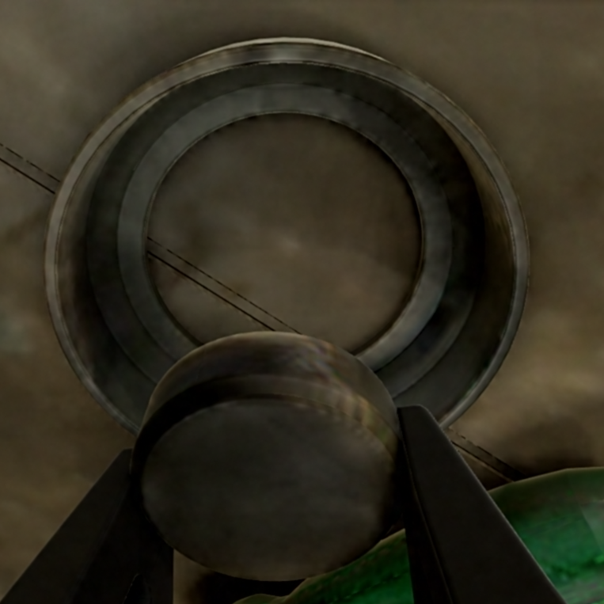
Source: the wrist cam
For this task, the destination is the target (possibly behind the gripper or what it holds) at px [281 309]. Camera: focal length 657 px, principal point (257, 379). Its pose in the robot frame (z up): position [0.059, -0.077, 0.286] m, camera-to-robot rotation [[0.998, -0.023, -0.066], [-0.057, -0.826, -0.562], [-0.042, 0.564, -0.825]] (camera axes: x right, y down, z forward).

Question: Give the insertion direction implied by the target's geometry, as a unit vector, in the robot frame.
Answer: [0.00, 0.00, -1.00]

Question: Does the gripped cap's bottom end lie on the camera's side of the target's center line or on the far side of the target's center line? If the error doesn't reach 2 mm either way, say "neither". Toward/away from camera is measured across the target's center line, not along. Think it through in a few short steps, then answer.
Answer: Leading end at (271, 436), target at (281, 309)
Gap along the axis ≈ 12.2 mm
Pushed straight in, it lands at (273, 381)
Its miss has a component of 71.6 px away from the camera
Scale that way ≈ 6.27 px/mm
Offset = 71.6 / 6.27 = 11.4 mm
=> far side

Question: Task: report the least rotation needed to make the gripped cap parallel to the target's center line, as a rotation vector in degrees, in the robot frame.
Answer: [-1, 1, 0]

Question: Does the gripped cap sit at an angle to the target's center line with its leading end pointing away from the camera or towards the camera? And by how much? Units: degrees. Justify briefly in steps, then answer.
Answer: Leading end at (271, 436)
10 mm back along its center line: (268, 493)
If it were straight, that would be at (269, 492)
The difference has a component of 1.5 px away from the camera
At about 6.43 px/mm, that's 1.5 / 6.43 = 0.2 mm
Its tail end leans asin(0.2 / 10) = 1° that way, so its leading end points towards the camera
=> 1° towards

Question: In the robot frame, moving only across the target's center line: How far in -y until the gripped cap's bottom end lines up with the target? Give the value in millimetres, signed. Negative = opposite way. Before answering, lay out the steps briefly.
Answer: Move right ≈ 0.8 mm, along [1.00, -0.07, 0.00]
Move away from the camera ≈ -11.4 mm, along [-0.07, -1.00, 0.00]
y: 0.8 × -0.07 + -11.4 × -1.0 = 11.3 mm
=> -11.3
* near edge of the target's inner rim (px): (290, 62)
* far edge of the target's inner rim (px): (276, 476)
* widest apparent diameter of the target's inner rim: 457 px
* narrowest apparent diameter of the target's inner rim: 410 px
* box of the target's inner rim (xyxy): [56, 63, 512, 475]
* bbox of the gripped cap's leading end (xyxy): [146, 328, 398, 522]
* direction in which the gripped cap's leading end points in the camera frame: [0.05, -0.58, 0.81]
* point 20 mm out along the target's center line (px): (279, 399)
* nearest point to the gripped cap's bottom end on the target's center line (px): (280, 359)
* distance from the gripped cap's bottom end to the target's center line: 11.5 mm
